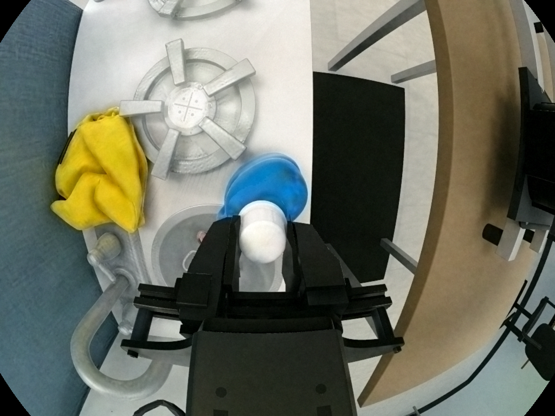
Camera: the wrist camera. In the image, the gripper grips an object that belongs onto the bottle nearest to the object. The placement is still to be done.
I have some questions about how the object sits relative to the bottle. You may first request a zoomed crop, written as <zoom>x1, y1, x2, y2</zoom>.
<zoom>220, 180, 320, 280</zoom>
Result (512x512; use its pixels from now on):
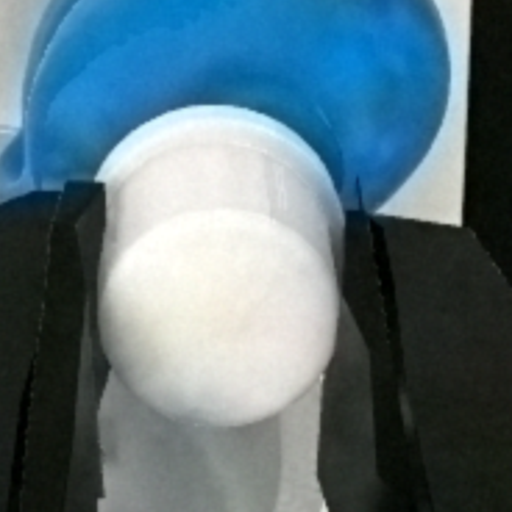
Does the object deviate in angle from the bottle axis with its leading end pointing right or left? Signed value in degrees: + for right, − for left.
1.3
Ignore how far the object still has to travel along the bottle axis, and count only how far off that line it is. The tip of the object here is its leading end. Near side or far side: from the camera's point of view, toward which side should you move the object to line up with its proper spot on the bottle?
Near side
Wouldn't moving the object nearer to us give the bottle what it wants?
Yes
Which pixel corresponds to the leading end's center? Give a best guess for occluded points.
(212, 225)
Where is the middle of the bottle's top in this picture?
(268, 175)
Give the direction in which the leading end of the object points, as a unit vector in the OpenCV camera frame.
[-0.09, -0.28, 0.95]
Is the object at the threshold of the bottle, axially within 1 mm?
yes
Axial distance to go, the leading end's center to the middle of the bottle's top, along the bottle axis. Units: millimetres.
1 mm
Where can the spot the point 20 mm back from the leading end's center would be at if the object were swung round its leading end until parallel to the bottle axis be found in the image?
(224, 308)
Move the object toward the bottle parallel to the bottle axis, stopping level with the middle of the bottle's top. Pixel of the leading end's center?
(212, 222)
